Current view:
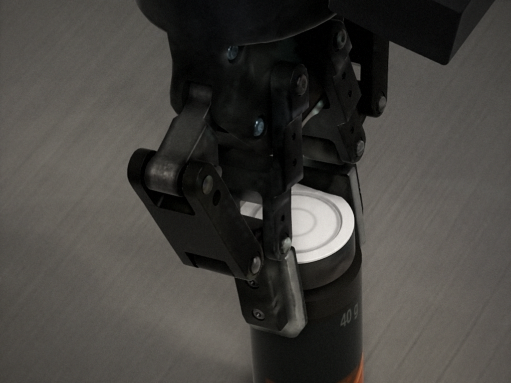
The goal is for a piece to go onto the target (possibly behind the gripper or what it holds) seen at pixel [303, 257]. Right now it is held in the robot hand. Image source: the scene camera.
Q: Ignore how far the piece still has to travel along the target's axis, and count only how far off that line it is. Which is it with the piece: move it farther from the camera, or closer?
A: Move it closer to the camera, 0.8 mm.
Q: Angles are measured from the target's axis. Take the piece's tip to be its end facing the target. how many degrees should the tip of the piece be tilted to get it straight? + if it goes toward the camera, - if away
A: -5°
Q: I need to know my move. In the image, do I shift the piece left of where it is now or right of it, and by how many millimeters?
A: Right of it, 2.2 mm
